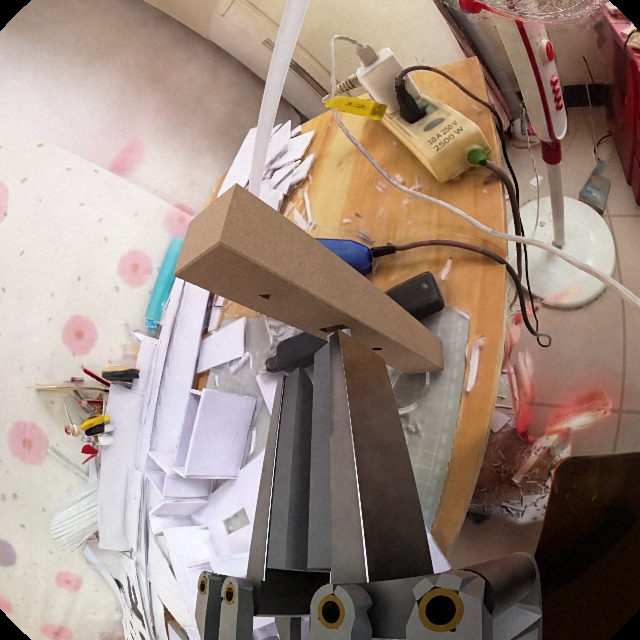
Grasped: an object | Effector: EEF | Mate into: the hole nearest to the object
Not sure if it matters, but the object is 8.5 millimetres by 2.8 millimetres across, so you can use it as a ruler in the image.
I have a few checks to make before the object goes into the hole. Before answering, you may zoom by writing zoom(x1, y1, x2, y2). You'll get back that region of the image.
zoom(310, 270, 410, 370)
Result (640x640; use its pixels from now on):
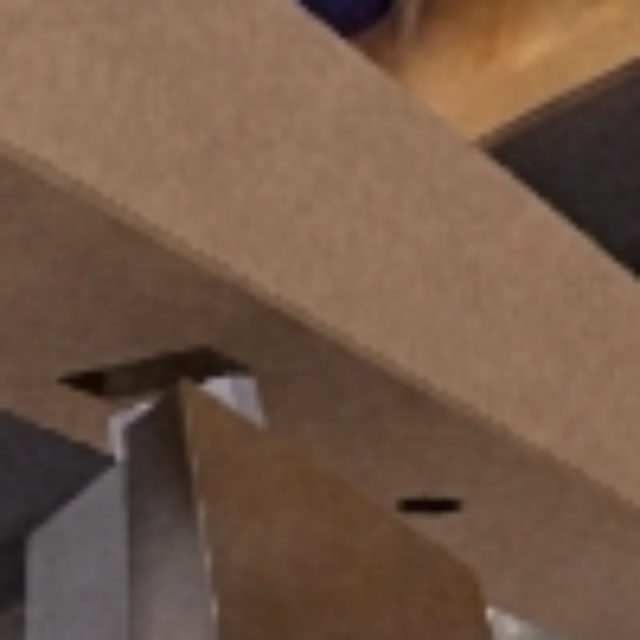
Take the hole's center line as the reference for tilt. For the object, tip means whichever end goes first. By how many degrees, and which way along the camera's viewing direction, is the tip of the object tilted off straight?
6° toward the camera
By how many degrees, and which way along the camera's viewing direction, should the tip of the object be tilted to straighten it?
6° away from the camera
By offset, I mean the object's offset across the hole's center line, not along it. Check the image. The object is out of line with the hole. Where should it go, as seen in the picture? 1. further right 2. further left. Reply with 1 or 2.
2
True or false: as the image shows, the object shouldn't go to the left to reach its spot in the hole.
False
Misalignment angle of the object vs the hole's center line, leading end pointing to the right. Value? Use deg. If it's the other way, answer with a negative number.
-14
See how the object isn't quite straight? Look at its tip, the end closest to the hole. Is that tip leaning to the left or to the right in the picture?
Left
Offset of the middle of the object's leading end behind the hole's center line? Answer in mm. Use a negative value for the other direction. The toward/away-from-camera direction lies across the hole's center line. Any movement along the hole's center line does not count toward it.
-1
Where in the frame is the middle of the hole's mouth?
(152, 375)
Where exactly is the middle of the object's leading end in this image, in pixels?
(179, 396)
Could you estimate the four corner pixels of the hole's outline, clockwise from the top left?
(52, 378), (205, 346), (255, 371), (105, 401)
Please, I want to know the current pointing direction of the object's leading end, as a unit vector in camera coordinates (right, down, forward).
[-0.20, -0.95, 0.25]
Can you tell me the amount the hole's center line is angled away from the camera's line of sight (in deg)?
71 degrees
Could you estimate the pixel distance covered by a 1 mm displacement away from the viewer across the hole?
5.8
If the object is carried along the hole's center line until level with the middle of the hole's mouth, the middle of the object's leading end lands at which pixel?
(180, 370)
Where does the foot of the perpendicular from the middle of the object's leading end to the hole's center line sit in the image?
(151, 400)
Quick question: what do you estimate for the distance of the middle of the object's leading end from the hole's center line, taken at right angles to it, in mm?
2 mm
